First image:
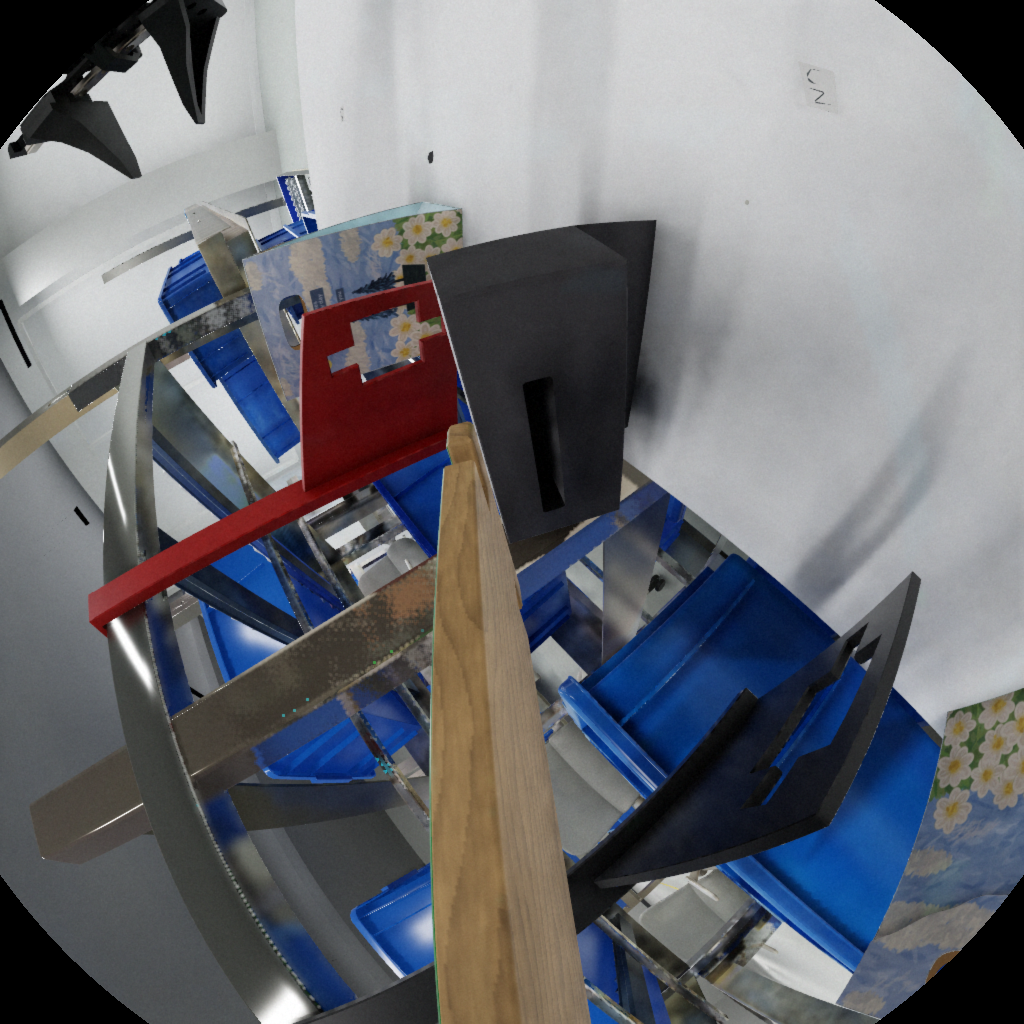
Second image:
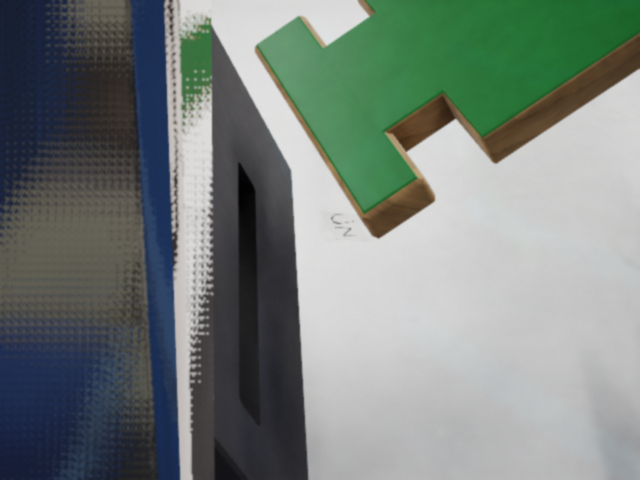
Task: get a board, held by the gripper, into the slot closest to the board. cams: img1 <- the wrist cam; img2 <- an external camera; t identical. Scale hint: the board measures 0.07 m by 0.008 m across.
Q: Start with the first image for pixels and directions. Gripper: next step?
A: Swing the board's rear end 4° right and 18° farther from the camera, pivoting on its leading end. Shift the board 28 mm right and 10 mm farther from the camera. Then guide it straight in.
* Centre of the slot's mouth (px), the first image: (547,454)
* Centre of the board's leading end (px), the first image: (487,515)
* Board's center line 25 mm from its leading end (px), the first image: (491,563)
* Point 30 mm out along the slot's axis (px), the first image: (573,511)
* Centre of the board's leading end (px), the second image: (307,135)
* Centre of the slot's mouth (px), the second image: (248,282)
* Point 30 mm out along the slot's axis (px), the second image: (374,244)
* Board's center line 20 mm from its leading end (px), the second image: (388,80)
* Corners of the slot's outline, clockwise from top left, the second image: (238,159), (255,189), (260,428), (239,400)
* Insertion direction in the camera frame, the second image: [-0.93, 0.29, 0.22]
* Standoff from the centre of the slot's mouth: 26 mm
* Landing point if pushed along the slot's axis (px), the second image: (193,173)
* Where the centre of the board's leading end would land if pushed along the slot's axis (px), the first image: (472,462)

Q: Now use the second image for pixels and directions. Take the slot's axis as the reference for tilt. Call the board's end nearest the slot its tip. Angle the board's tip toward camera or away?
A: away

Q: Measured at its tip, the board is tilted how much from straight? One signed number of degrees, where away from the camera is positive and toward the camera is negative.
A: -9°

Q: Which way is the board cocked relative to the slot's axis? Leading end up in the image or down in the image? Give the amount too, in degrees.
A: 16° down

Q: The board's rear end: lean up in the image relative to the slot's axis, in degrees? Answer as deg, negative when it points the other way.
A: 16
